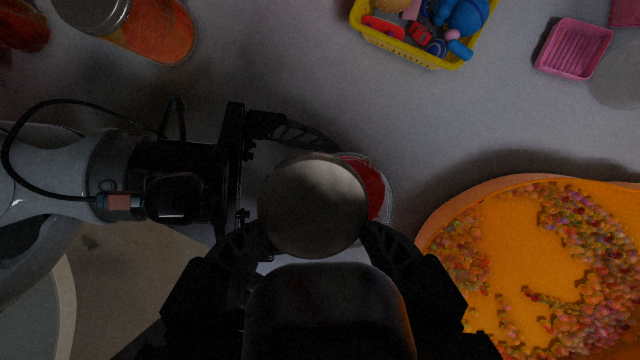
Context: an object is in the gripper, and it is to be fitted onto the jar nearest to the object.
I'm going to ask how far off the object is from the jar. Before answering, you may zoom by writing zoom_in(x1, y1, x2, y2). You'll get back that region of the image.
zoom_in(160, 60, 440, 340)
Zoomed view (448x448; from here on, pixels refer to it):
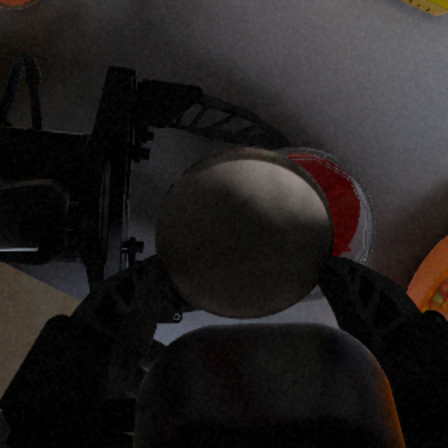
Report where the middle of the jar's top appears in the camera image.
(295, 228)
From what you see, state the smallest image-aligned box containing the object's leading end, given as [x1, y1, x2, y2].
[156, 147, 332, 310]
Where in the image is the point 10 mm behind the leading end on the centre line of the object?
(246, 243)
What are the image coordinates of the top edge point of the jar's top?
(296, 149)
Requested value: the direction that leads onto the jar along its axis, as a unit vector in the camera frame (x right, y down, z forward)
[0.16, -0.12, 0.98]
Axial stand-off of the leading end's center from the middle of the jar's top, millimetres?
Hard to tell when looking along the axis: about 3 to 24 mm. A side view would help.
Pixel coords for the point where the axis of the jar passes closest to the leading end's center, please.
(292, 237)
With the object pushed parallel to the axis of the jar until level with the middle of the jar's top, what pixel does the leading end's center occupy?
(252, 226)
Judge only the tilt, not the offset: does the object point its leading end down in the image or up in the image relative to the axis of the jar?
Up
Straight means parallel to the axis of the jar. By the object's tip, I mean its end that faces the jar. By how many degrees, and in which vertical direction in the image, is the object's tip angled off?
9° up
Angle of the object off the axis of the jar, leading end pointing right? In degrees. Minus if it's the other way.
-12
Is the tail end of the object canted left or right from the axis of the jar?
Right
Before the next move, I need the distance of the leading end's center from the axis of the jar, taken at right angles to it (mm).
23
